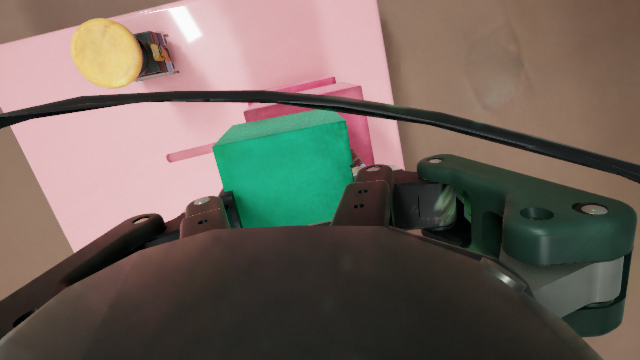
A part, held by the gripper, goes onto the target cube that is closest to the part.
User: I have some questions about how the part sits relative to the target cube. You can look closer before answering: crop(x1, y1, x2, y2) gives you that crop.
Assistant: crop(70, 0, 420, 350)
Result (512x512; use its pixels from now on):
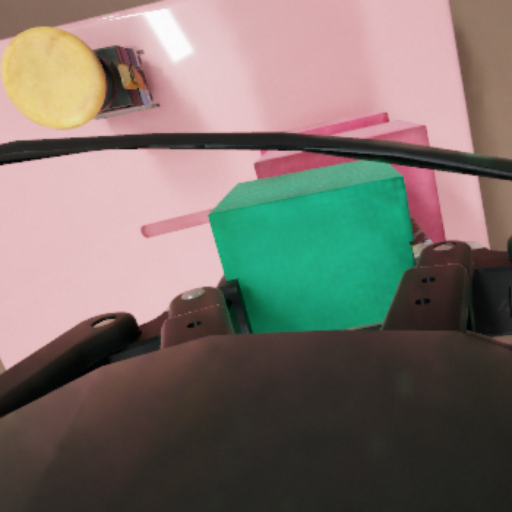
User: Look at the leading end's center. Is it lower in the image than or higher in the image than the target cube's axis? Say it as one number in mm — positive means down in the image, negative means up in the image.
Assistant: 2.2
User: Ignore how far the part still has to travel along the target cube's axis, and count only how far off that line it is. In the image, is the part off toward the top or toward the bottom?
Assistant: Bottom
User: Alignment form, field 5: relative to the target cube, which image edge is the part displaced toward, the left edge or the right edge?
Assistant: Left edge
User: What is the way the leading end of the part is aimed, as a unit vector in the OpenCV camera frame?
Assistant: [-0.09, -0.29, 0.95]
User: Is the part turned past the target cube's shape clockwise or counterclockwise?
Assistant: clockwise
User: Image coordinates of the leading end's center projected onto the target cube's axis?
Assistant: (359, 231)
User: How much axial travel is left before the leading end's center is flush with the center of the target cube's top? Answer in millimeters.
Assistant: Hard to tell when looking along the axis: roughly 0 to 15 mm. A side view would help.
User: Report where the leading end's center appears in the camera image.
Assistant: (323, 238)
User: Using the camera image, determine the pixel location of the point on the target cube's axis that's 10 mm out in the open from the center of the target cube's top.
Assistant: (360, 236)
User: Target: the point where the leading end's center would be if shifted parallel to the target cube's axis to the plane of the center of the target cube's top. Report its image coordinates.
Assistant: (323, 236)
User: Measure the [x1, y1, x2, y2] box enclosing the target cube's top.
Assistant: [252, 124, 455, 325]
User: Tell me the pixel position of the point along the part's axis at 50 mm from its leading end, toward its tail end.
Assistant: (326, 286)
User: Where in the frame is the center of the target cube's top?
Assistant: (358, 229)
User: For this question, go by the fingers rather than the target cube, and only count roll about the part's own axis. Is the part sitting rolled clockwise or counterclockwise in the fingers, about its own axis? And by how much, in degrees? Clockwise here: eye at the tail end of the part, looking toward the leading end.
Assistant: Clockwise, 1°
